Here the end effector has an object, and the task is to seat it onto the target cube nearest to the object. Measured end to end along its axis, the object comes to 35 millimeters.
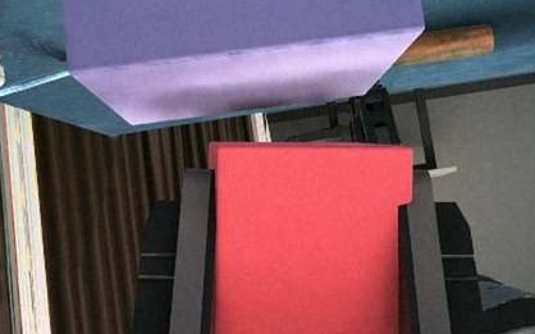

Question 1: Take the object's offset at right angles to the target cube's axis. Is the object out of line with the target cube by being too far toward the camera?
No
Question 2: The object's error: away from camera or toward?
Away from the camera.
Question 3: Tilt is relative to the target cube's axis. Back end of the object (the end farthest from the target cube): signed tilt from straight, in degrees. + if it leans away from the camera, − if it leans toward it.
7°
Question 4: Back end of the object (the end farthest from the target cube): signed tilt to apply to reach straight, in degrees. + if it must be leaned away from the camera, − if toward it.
-7°
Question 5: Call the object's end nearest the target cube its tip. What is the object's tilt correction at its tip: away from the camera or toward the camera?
The tip needs 7° away from the camera.
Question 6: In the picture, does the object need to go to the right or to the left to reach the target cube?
It needs to go to the left.
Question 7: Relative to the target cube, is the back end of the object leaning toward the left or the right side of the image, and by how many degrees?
Toward the left side, 9 degrees
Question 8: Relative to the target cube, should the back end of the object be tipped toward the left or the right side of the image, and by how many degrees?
Toward the right side, 9 degrees
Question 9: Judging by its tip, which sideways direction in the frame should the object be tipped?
Left
